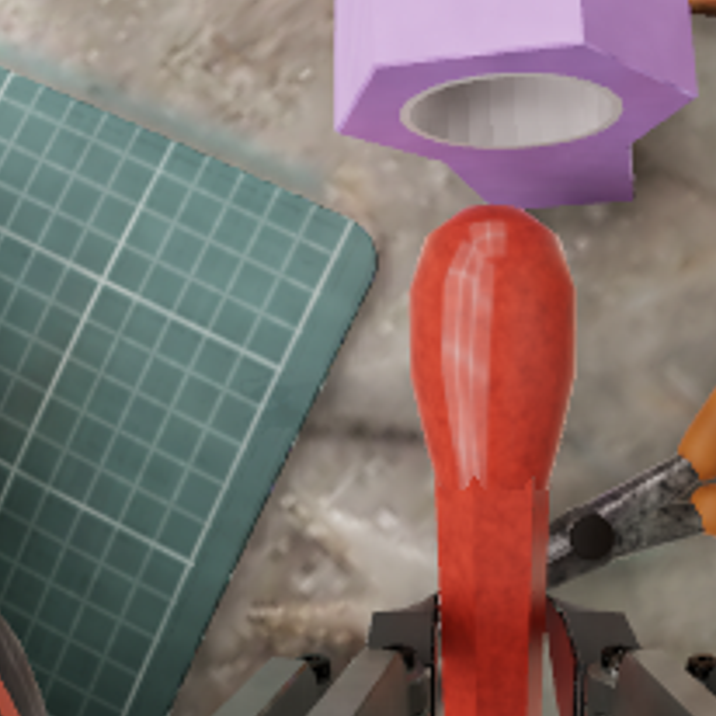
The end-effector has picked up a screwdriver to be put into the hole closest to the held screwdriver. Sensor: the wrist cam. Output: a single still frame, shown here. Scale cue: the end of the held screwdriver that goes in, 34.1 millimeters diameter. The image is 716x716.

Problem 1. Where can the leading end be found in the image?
[491, 213]

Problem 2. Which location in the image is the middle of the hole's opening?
[511, 114]

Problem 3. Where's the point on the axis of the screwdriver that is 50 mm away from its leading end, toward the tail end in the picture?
[493, 451]

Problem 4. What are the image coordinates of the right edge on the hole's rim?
[613, 111]

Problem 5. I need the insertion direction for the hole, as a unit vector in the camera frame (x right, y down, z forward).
[-0.03, -1.00, 0.05]

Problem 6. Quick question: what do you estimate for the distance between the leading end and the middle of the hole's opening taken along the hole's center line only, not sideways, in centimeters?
1.36 cm

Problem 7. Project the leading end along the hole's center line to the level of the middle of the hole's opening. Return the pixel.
[489, 151]

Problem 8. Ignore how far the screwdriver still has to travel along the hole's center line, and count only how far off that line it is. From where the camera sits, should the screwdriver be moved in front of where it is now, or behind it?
in front

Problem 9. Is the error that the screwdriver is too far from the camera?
Yes
